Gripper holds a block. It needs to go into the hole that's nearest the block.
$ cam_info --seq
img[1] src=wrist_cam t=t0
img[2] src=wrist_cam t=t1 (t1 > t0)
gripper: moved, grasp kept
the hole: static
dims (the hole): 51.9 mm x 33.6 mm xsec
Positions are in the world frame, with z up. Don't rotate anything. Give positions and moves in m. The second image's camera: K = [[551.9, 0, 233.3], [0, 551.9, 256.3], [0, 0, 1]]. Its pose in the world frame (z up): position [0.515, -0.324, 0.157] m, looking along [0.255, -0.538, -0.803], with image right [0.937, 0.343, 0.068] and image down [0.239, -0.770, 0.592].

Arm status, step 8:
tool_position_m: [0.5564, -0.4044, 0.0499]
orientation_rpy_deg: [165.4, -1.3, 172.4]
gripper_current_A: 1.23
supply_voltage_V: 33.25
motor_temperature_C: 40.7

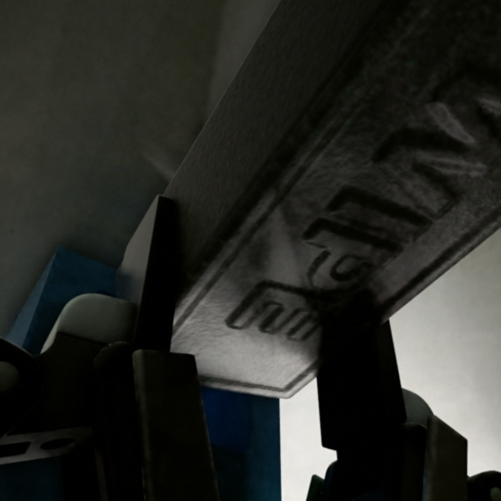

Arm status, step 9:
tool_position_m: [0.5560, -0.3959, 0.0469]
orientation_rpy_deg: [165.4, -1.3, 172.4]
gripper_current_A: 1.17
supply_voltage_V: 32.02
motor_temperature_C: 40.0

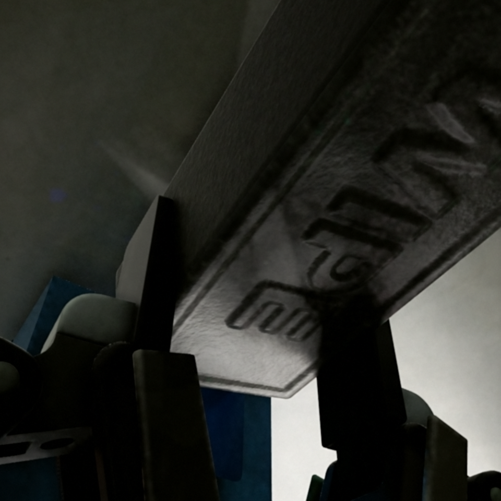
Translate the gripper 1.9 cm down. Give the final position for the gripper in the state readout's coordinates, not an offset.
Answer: [0.5560, -0.3959, 0.0279]
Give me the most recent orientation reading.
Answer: [165.4, -1.3, 172.4]
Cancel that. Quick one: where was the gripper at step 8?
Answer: [0.5564, -0.4044, 0.0499]
